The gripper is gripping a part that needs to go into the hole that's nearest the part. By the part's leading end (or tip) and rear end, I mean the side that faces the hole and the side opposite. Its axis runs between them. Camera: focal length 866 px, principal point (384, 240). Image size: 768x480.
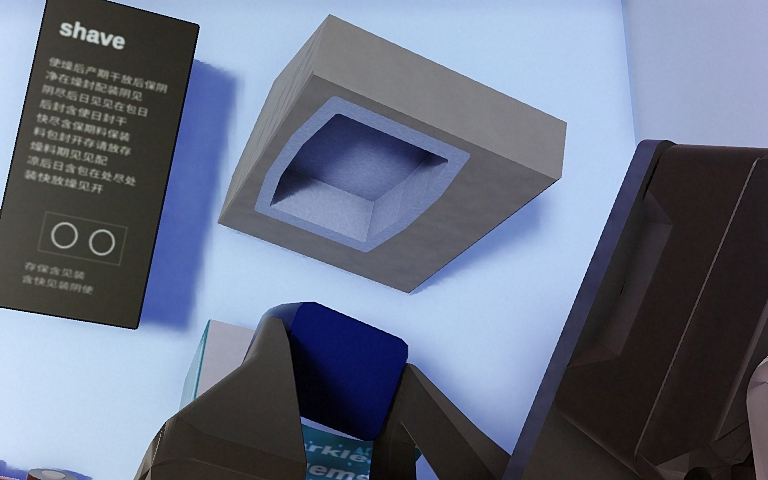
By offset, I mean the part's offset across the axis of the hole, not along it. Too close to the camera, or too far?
Too far.
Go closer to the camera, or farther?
Closer.
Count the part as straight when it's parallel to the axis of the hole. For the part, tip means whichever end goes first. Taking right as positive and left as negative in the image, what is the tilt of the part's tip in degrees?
8°
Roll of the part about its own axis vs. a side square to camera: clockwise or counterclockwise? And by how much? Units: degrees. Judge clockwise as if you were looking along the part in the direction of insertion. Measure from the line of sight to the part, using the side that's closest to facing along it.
Clockwise, 12 degrees
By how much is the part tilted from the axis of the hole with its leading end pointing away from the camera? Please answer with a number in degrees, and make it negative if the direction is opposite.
-14
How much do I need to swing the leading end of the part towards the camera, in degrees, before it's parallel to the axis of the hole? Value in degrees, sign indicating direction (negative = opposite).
-14
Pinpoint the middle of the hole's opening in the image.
(352, 185)
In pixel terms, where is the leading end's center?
(331, 325)
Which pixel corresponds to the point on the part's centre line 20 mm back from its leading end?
(301, 403)
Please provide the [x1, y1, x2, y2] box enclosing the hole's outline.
[261, 108, 457, 245]
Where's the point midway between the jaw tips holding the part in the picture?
(332, 362)
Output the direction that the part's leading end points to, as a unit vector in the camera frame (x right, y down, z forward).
[0.34, -0.90, 0.25]
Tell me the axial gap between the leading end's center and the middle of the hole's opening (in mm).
39.8 mm
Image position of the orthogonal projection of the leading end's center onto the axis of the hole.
(319, 320)
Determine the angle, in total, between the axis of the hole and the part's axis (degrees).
16 degrees
